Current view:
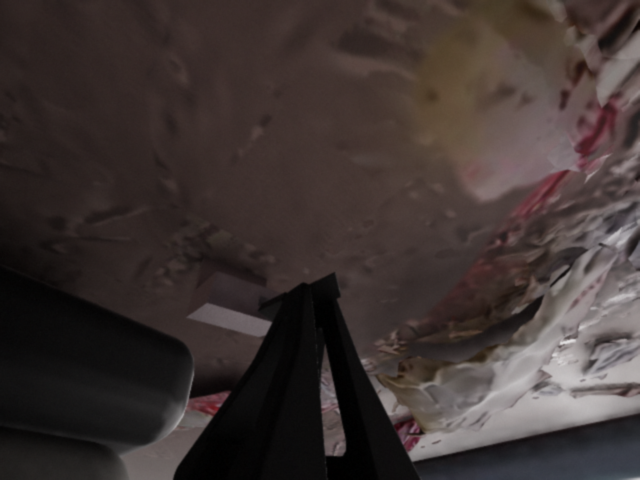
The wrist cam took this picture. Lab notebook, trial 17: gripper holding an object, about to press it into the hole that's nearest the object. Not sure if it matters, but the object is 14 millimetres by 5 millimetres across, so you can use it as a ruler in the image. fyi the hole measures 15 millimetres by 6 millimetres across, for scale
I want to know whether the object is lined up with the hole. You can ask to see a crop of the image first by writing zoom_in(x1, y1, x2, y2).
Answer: zoom_in(210, 250, 310, 350)
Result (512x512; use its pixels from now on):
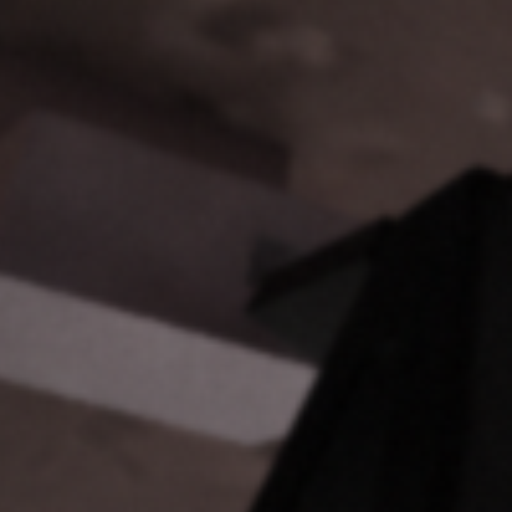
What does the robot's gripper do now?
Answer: Turn the object 17 degrees counterclockwise, as seen from its rear end. Shift the object 5 mm up in the image and 7 mm away from the camera. Then guide it straight in.
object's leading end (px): [301, 330]
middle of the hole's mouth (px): [310, 277]
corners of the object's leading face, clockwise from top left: [260, 275], [363, 345], [342, 385], [238, 315]
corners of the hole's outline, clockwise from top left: [257, 233], [372, 271], [362, 321], [244, 284]
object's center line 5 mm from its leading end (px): [321, 322]
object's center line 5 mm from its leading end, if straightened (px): [322, 322]
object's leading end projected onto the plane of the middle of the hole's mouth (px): [276, 340]
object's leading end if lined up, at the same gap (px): [335, 266]
